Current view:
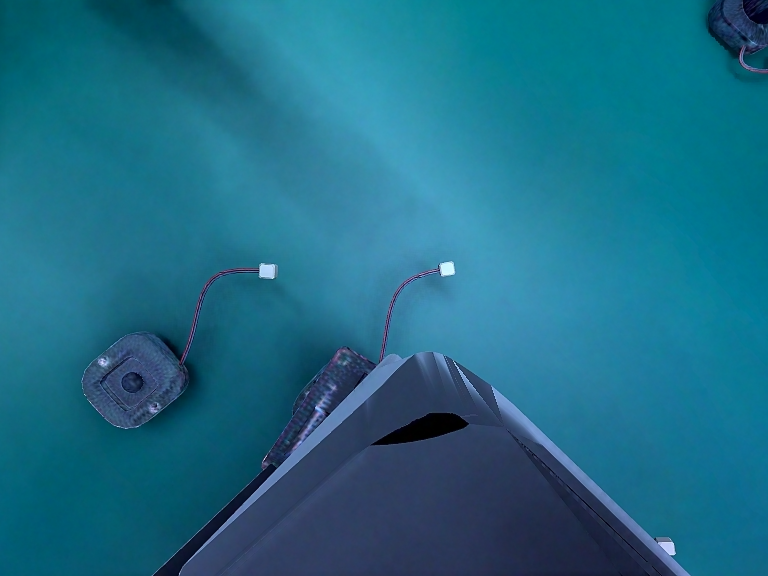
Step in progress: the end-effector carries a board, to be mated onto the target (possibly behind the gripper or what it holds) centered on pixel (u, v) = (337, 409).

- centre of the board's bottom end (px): [366, 443]
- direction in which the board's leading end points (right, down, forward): [-0.01, -0.22, 0.98]
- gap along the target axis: 27.2 mm
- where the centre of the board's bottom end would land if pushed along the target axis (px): [363, 407]

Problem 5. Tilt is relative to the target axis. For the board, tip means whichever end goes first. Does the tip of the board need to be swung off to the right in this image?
No.

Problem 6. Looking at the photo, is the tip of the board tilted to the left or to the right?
To the right.

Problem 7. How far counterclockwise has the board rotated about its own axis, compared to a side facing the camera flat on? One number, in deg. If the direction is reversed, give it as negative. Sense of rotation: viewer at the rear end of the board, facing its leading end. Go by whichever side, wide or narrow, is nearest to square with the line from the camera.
-30

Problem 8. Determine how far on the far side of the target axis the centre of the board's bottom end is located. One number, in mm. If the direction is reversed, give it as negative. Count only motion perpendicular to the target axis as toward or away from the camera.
-0.6

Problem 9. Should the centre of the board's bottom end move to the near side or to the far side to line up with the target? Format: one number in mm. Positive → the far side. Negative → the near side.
0.6

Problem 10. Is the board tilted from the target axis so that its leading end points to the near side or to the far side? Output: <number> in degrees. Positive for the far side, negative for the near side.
-12

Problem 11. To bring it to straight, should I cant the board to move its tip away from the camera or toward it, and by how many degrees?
Tip away from the camera, 12°
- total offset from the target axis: 8.0 mm
